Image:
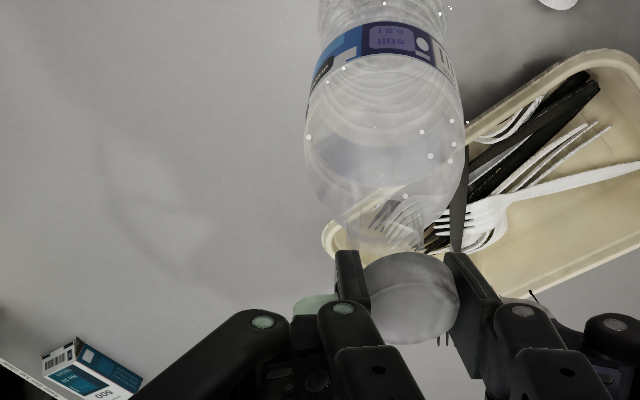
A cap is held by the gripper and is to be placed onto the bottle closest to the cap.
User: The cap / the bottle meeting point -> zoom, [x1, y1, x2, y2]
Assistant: [300, 190, 510, 400]
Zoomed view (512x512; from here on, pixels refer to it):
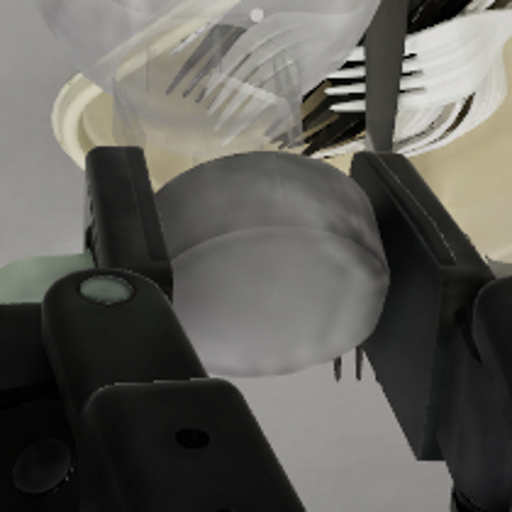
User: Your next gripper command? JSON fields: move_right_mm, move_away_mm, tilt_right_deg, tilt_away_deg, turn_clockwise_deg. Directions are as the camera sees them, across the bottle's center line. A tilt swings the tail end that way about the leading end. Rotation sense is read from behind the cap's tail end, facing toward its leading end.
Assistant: {"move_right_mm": -5.2, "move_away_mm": -5.7, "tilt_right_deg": -5, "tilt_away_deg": 0, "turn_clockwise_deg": 0}
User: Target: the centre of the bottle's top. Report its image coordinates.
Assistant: (207, 142)
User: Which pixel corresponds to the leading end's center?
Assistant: (252, 229)
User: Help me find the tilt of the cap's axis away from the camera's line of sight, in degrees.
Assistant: 51
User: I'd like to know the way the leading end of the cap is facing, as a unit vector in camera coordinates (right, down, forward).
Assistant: [-0.02, -0.66, 0.75]
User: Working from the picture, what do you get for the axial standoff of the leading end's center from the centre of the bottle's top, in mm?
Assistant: 9.5
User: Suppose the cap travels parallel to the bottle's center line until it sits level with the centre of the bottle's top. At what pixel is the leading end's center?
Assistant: (249, 171)
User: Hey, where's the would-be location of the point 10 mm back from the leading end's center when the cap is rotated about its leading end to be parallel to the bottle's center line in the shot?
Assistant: (255, 295)
